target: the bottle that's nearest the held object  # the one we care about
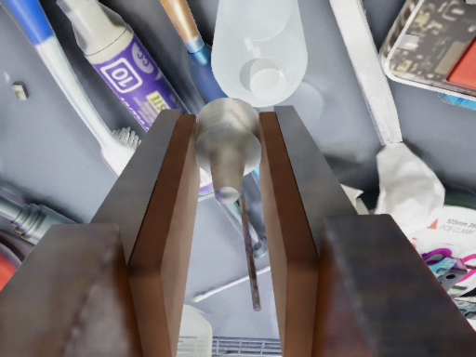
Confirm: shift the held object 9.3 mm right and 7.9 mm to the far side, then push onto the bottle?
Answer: Yes. It's already straight, so go ahead.

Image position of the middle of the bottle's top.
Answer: x=268, y=84

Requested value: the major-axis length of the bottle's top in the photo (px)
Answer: 37 px

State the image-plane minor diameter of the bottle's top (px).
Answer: 32 px

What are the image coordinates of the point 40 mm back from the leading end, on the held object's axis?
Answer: x=223, y=305

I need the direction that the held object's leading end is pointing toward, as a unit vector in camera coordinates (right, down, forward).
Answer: [0.00, -0.69, 0.72]

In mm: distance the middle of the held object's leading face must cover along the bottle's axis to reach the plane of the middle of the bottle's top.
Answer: 26.9 mm

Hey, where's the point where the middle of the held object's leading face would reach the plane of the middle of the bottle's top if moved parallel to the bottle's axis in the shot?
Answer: x=231, y=58

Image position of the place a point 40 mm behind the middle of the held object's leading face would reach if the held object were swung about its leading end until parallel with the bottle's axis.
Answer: x=220, y=308

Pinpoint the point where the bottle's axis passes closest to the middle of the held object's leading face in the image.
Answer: x=273, y=153
